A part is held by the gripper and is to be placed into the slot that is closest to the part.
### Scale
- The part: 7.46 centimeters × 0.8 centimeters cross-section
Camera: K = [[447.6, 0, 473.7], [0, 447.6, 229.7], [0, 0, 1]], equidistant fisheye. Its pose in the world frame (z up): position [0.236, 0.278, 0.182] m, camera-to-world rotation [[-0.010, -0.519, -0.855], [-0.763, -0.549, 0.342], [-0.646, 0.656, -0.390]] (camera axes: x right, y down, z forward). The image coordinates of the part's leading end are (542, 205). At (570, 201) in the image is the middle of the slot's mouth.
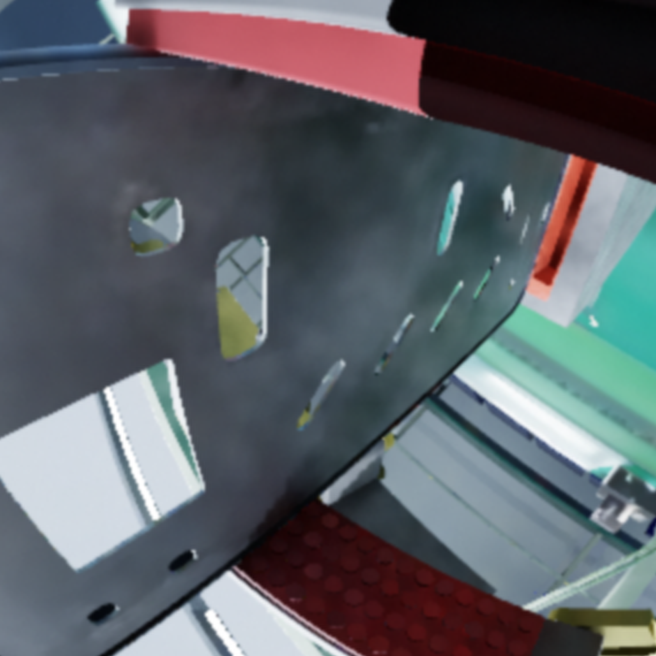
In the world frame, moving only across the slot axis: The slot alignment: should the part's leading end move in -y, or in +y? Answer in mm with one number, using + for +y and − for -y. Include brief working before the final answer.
Move down in the image ≈ 2.8 mm, along [-0.47, -0.81, 0.36]
Move away from the camera ≈ 3.9 mm, along [-0.64, 0.59, 0.49]
y: 2.8 × -0.81 + 3.9 × 0.59 = 0.0 mm
Final answer: 0.0
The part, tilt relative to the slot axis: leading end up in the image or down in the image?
up
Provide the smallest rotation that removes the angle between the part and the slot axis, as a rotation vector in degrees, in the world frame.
[-3, -1, 3]
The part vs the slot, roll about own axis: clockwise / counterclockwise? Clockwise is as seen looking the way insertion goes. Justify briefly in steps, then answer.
Across its leading end, its midline runs from (530, 200) to (553, 209)
Matched to the slot, that would run from (531, 200) to (553, 209)
So it's rolled about 2° counterclockwise
Final answer: counterclockwise
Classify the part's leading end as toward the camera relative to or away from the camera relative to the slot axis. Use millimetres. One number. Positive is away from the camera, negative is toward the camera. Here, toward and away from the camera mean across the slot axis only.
-3.9
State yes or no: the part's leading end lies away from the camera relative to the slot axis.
no
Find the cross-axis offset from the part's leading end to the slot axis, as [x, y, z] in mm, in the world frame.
[-3.8, 0.1, 2.9]
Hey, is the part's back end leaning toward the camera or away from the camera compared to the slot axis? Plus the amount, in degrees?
toward, 3°
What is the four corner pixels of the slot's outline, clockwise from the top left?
(590, 106), (612, 114), (550, 287), (531, 277)
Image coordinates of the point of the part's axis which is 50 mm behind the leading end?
(470, 244)
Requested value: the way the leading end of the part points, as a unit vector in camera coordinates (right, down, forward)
[0.45, -0.23, 0.86]
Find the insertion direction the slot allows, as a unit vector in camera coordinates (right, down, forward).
[0.52, -0.20, 0.83]
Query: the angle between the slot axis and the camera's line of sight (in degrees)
21°
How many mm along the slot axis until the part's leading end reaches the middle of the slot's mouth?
Unclear at this size: probably 31 to 50 mm. A closer look would settle it.
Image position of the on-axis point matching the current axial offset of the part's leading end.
(535, 217)
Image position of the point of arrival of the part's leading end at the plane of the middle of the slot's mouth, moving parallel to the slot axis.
(576, 191)
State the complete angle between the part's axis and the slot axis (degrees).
4°
